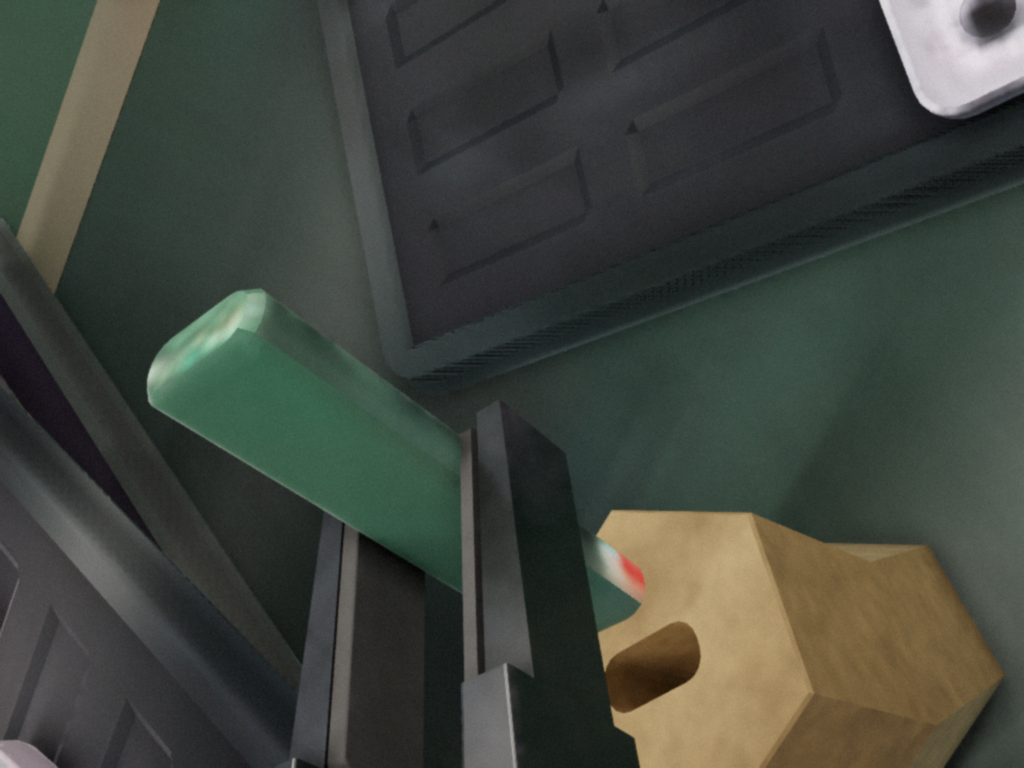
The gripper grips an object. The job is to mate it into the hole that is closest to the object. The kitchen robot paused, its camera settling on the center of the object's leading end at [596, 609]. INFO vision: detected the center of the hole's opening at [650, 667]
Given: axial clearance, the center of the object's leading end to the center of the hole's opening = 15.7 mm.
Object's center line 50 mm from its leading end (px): [388, 470]
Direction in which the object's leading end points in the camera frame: [0.62, 0.51, 0.60]
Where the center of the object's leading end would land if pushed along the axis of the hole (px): [657, 626]
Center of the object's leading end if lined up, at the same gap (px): [588, 652]
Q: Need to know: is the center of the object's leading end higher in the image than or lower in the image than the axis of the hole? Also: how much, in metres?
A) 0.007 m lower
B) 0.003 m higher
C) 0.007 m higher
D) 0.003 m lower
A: C
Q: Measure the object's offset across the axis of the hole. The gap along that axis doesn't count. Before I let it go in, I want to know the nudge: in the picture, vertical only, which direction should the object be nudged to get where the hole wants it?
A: Down
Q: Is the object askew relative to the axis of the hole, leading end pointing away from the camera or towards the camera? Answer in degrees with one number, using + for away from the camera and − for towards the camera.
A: 3
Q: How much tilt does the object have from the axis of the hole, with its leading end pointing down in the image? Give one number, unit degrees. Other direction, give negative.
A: 12
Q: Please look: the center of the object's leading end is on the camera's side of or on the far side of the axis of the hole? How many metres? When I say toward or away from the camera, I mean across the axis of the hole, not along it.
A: Far side, 0.001 m
